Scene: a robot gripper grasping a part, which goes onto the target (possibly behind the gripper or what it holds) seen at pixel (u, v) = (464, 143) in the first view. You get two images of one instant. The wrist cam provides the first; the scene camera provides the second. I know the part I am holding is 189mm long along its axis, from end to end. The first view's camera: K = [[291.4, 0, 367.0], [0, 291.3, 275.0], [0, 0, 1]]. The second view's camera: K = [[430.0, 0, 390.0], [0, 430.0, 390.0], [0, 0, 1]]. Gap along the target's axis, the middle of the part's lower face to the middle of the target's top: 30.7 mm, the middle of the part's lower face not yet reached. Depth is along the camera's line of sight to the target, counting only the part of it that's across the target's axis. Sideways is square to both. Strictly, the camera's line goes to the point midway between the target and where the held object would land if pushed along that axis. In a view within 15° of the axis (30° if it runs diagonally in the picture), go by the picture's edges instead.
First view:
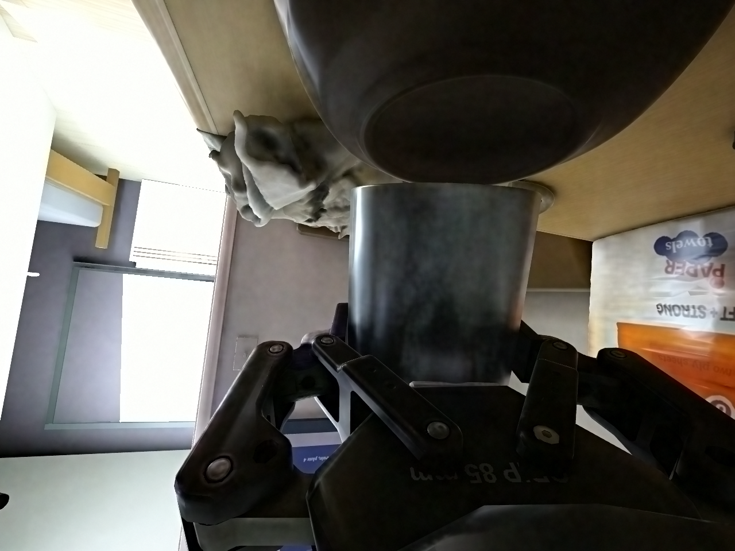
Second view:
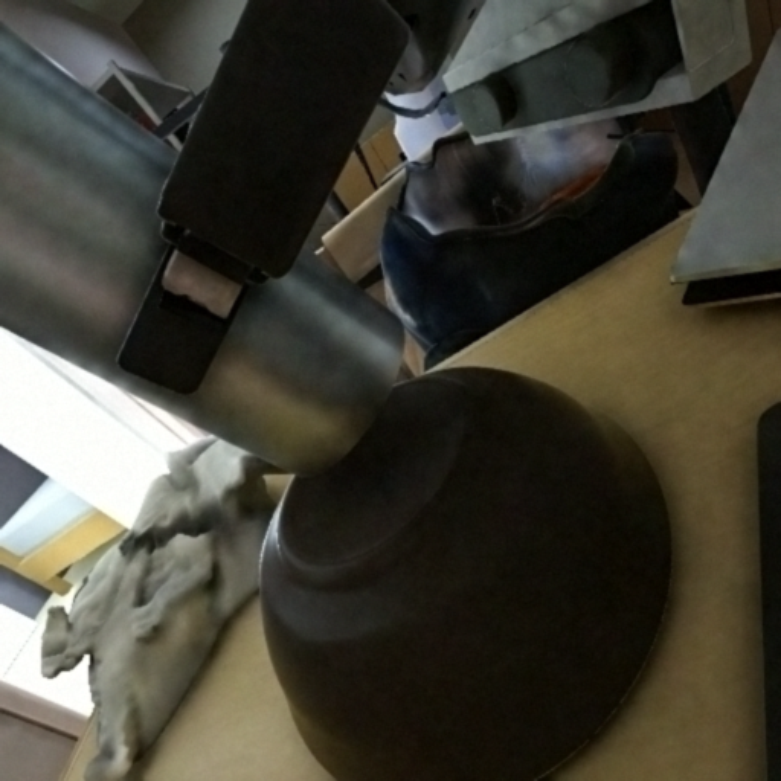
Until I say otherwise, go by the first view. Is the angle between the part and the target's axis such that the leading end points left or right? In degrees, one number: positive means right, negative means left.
+1.2
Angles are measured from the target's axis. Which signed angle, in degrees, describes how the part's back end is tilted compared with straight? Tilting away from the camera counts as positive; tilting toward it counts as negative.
+15.4°
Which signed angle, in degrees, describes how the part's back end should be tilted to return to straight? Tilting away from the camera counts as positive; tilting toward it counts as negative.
-15.4°
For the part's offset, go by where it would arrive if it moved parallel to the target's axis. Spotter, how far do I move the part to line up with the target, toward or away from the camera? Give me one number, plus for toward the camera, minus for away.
-13 mm
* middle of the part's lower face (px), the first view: [439, 194]
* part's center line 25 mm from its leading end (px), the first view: [434, 249]
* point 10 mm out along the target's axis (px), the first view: [462, 162]
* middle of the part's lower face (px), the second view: [342, 391]
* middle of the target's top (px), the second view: [372, 463]
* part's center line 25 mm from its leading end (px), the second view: [293, 361]
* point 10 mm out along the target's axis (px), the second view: [358, 448]
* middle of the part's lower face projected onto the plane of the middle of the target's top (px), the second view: [382, 436]
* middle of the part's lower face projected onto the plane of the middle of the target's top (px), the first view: [444, 129]
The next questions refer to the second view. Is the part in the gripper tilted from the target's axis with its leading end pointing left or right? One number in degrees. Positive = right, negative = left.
+15.5
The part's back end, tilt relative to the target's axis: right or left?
left
